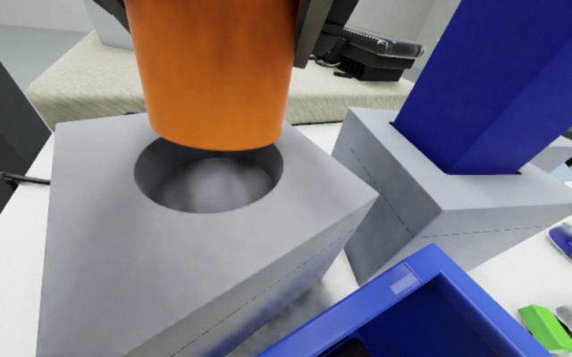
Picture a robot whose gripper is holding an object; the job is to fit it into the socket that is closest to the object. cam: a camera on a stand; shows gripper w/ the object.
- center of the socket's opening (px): (215, 158)
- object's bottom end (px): (222, 124)
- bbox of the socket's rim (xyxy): [133, 124, 283, 212]
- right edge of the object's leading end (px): (279, 127)
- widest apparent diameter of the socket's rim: 150 px
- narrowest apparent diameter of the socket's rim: 88 px
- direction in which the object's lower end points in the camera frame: [-0.16, 0.83, 0.54]
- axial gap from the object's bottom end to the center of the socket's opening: 8 mm
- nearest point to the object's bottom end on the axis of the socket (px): (214, 139)
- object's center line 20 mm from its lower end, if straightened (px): (218, 69)
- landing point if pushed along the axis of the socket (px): (223, 141)
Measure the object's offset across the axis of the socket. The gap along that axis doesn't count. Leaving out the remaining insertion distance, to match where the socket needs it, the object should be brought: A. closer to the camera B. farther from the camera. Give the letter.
A
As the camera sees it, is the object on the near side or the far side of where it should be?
the far side
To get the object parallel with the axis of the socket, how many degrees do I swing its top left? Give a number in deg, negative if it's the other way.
3
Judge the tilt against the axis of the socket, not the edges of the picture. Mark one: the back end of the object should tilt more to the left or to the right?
left
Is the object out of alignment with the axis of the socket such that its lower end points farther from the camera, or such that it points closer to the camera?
closer
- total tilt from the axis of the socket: 9 degrees
